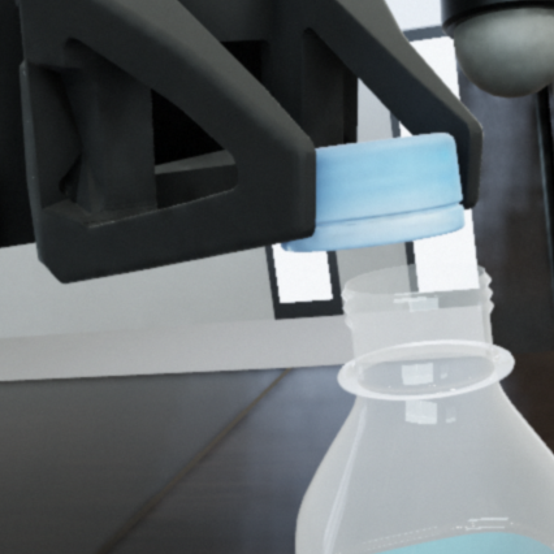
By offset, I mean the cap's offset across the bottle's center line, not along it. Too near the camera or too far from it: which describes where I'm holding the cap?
Too near the camera.

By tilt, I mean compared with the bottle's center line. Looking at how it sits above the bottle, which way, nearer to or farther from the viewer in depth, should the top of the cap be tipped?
Toward the viewer

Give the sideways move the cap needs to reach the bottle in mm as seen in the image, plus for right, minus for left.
+6.3 mm

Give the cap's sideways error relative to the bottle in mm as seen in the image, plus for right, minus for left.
-6.3 mm

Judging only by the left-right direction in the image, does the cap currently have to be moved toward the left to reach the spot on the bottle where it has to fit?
No
